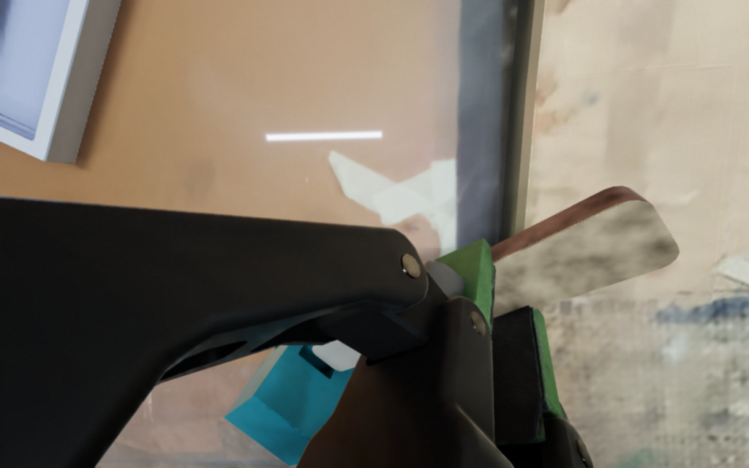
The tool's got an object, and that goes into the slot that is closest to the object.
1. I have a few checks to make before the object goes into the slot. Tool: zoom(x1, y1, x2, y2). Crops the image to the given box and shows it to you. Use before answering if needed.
zoom(260, 310, 360, 410)
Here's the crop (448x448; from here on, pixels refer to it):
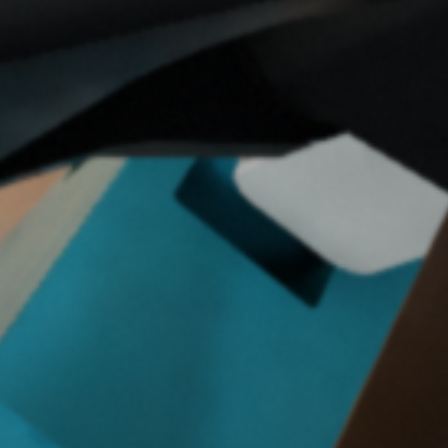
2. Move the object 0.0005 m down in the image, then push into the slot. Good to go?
No. That move goes the wrong way. Tilt the object's tail end 7° up in the image, pivoting on its leading end. Turn it 5° clockwise, as seen from its tail end. Shift the object 0.0005 m up in the image. Then slide it straight in.
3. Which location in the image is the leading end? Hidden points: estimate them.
(299, 202)
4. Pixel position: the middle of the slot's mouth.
(260, 224)
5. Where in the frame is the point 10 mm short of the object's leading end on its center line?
(346, 183)
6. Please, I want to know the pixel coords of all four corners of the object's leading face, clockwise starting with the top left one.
(254, 128), (368, 218), (345, 277), (225, 185)
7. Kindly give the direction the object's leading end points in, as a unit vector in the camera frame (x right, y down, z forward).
[-0.67, 0.50, 0.55]
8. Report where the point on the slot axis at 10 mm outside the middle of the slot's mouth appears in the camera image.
(298, 198)
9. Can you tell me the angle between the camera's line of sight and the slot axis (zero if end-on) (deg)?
32
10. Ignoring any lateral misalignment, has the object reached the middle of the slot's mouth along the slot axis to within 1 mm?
No
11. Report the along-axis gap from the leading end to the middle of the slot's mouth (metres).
0.0098
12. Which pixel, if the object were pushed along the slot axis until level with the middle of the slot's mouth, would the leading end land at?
(262, 227)
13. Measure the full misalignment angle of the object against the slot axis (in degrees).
7
